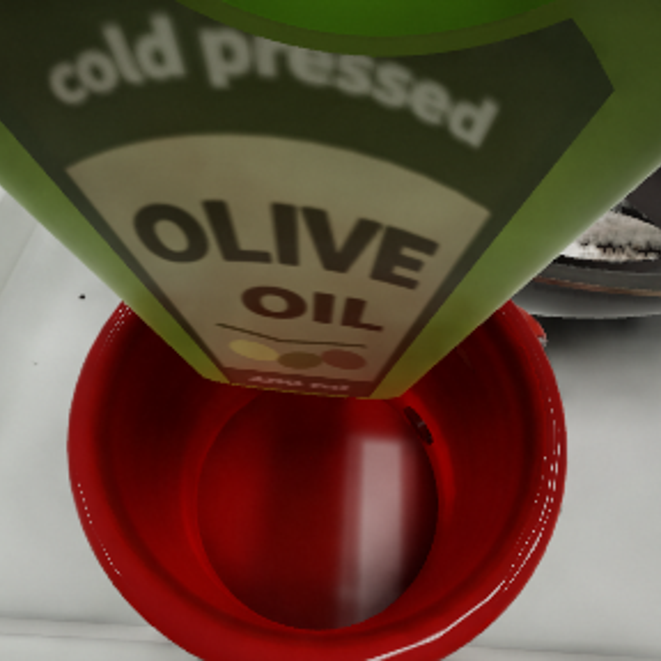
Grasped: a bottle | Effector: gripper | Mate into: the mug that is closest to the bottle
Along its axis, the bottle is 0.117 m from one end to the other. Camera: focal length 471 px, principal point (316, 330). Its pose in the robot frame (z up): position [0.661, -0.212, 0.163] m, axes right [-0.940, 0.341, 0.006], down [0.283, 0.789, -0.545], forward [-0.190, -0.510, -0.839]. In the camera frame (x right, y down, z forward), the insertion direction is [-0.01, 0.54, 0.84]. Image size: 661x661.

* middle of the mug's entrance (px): (315, 383)
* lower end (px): (308, 319)
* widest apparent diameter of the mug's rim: 452 px
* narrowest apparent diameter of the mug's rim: 422 px
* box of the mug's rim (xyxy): [90, 224, 542, 650]
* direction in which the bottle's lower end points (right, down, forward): [-0.02, 0.29, 0.96]
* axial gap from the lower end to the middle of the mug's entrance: 5.3 mm
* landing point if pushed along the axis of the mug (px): (308, 334)
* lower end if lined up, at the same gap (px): (316, 369)
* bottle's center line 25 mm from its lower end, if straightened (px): (306, 221)
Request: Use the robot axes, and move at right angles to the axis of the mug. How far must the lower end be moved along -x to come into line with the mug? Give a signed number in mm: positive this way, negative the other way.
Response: -2.3
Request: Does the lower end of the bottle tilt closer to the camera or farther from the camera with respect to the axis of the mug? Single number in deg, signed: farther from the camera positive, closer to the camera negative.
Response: 16
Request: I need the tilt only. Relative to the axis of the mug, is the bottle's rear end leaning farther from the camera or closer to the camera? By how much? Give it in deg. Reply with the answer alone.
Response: 16 deg closer
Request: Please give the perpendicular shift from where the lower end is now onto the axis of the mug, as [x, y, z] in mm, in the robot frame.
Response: [2.3, 10.7, 0.0]
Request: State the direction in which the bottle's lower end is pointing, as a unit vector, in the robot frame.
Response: [-0.09, -0.26, -0.96]
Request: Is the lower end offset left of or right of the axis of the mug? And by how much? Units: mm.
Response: 1.4 mm left
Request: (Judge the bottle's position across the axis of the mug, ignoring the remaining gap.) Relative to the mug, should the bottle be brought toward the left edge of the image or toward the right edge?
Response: It should be brought toward the right edge.
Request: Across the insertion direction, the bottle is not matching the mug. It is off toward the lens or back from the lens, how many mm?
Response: Back from the lens, 10.9 mm.
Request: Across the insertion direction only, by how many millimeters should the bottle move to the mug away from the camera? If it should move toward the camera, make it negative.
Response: -10.9 mm
